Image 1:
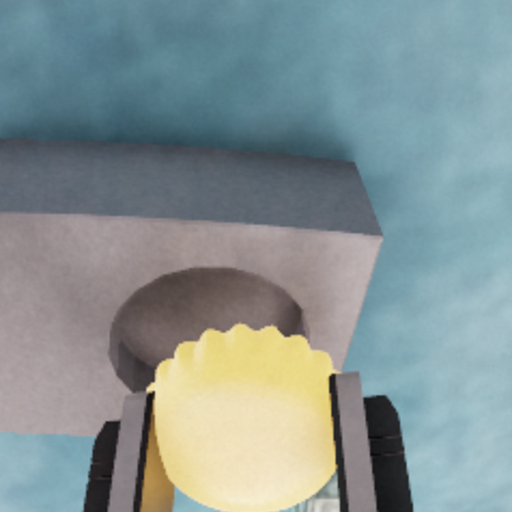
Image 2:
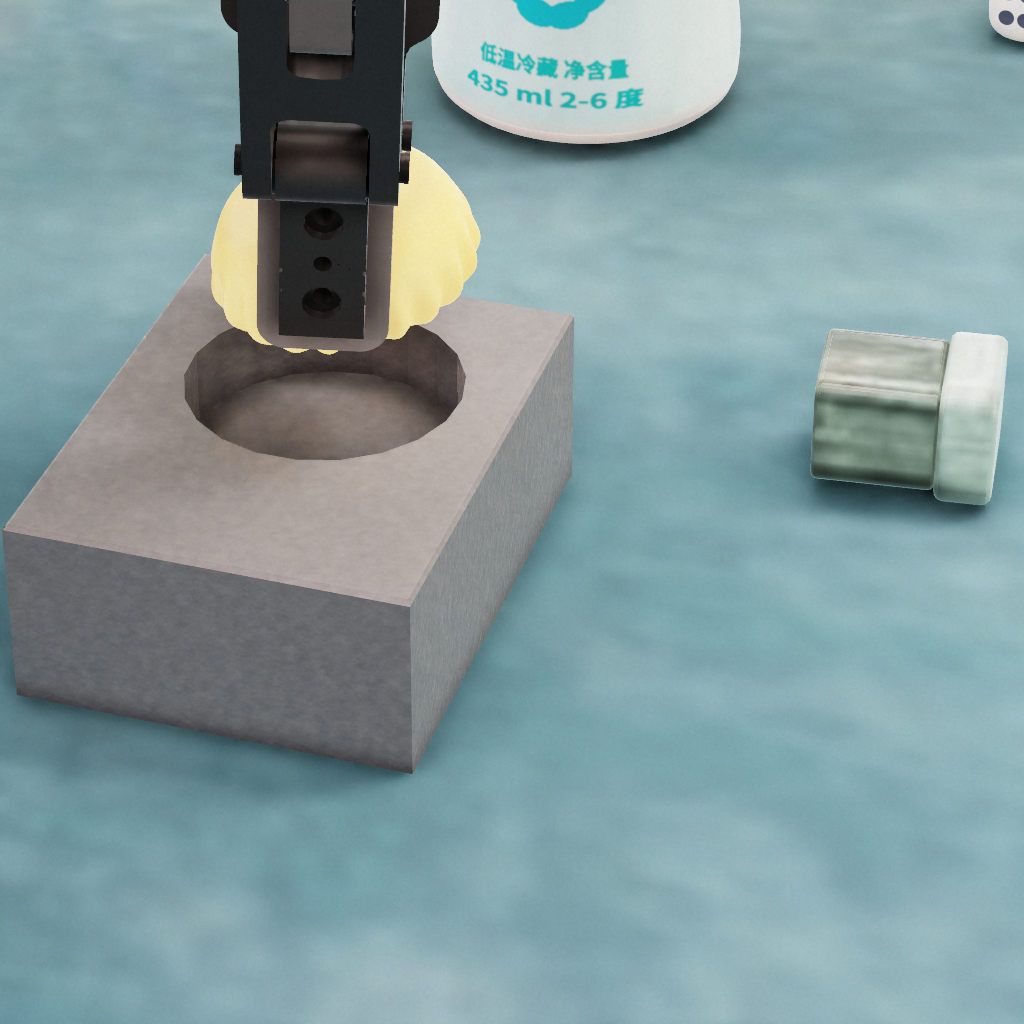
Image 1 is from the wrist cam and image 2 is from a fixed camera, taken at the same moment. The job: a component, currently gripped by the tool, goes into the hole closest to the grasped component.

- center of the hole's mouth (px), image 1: [209, 348]
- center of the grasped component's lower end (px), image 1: [249, 403]
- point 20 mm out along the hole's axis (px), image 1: [212, 410]
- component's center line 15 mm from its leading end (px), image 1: [247, 446]
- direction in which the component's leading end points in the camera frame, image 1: [0.03, -0.63, 0.77]
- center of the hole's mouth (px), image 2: [324, 381]
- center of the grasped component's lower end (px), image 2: [350, 280]
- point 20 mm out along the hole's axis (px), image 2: [321, 282]
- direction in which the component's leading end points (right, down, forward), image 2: [0.17, 0.76, 0.62]
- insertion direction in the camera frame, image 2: [0.00, 0.82, 0.57]
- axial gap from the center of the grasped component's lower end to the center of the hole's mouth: 0.0155 m
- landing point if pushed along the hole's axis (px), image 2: [352, 356]
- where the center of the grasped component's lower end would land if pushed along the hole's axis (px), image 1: [245, 356]

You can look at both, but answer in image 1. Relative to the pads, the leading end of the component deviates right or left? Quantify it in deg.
left, 0.3 degrees

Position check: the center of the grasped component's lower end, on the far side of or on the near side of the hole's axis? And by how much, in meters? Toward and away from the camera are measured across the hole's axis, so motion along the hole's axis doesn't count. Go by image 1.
far side, 0.0035 m

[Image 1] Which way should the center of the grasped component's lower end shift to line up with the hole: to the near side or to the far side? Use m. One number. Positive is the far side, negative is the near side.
-0.0035

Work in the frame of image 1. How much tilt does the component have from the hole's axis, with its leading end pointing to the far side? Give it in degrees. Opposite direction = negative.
9.2

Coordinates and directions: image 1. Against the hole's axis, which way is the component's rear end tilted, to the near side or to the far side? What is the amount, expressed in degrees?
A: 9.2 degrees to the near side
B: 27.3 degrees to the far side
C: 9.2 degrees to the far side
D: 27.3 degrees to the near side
A

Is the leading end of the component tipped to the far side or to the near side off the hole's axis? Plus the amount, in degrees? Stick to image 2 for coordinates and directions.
far side, 3.8 degrees

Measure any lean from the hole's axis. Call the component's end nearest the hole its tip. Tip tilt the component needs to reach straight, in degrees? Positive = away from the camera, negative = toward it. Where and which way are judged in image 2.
-3.8°
